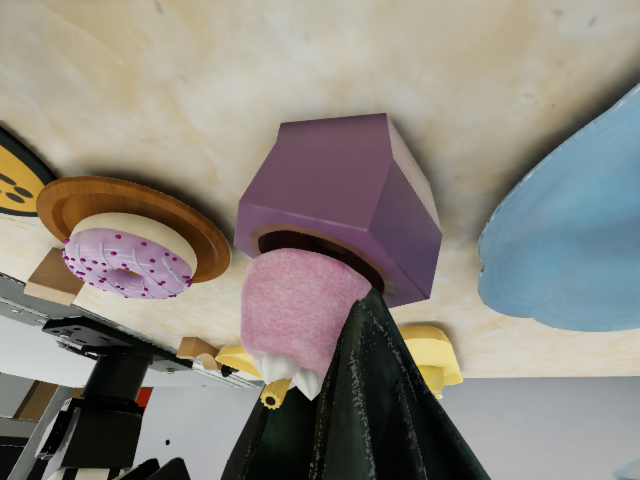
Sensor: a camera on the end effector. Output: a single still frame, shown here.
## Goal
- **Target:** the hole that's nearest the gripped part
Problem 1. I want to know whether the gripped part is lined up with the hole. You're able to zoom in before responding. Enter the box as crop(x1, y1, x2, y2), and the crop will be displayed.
crop(180, 160, 470, 450)
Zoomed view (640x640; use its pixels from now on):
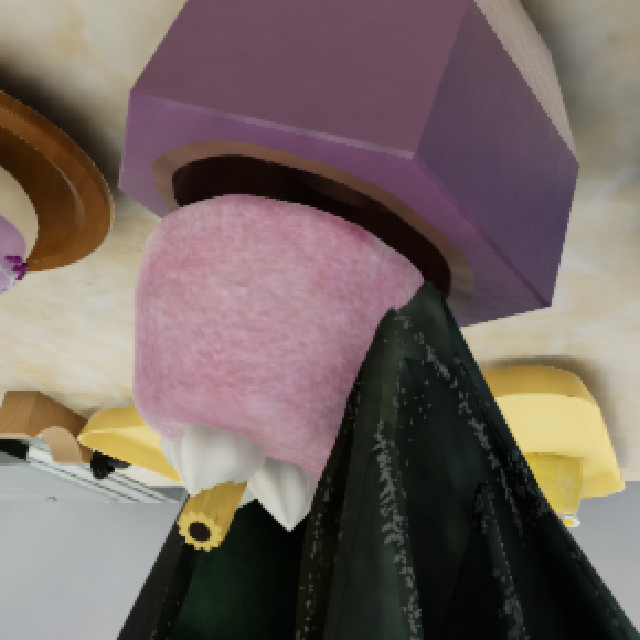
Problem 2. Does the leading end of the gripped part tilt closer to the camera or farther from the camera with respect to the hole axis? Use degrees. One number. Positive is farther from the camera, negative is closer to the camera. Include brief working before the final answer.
If it were straight, the gripped part would be seen about 73° from end-on
It's seen about 64° from end-on
Its tail end leans 73 - 64 = 9° closer to the camera, so its leading end points farther from the camera
Answer: 9
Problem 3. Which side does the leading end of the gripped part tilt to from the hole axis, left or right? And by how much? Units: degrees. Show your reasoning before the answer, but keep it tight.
Leading end at [292, 275]
30 mm back along its center line: [246, 433]
If it were straight, that would be at [228, 431]
The difference has a component of 18.0 px right
At about 5.94 px/mm, that's 18.0 / 5.94 = 3.0 mm
Its tail end leans asin(3.0 / 30) = 6° that way, so its leading end points left
Answer: 6 degrees left
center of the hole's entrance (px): [307, 241]
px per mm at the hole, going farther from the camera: 1.7
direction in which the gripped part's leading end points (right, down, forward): [0.23, -0.78, 0.57]
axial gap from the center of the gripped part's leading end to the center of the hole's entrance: 8.7 mm
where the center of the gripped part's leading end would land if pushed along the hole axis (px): [308, 236]
